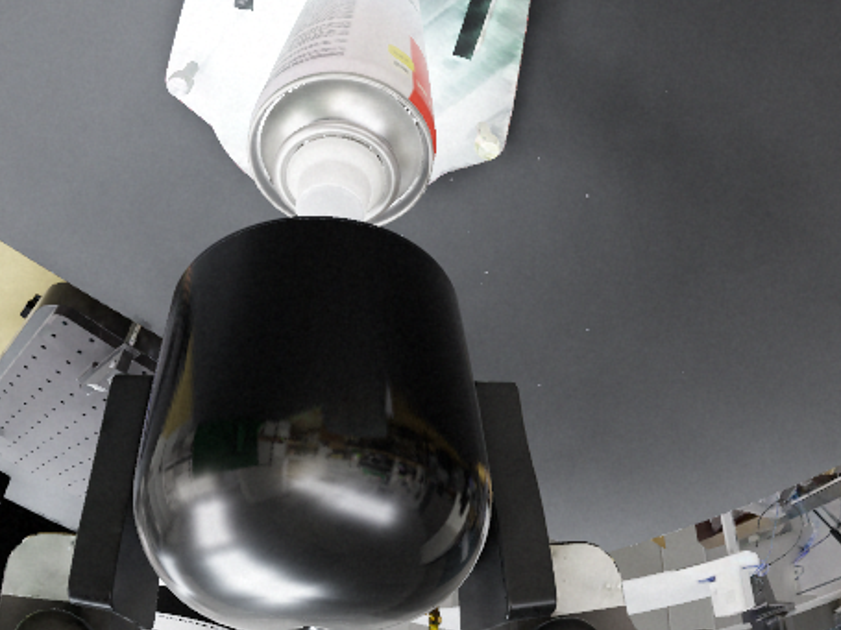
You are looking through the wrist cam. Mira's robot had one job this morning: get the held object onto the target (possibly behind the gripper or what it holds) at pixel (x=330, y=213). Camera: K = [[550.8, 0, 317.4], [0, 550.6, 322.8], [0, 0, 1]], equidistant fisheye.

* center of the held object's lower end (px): (314, 331)
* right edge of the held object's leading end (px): (453, 341)
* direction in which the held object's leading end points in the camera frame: [0.01, -0.74, 0.67]
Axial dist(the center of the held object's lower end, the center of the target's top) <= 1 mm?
no
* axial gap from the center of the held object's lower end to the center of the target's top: 37.7 mm
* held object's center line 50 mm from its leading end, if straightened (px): (272, 610)
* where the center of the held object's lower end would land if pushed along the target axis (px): (334, 205)
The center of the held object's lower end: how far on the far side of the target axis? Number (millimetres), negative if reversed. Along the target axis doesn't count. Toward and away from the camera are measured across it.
-2.6
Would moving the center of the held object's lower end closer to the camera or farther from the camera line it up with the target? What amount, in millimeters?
farther, 2.6 mm
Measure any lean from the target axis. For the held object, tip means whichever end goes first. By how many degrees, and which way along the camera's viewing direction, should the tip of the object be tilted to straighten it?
2° toward the camera
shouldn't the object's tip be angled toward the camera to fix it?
yes
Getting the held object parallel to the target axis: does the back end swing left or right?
left
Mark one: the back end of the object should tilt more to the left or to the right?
left
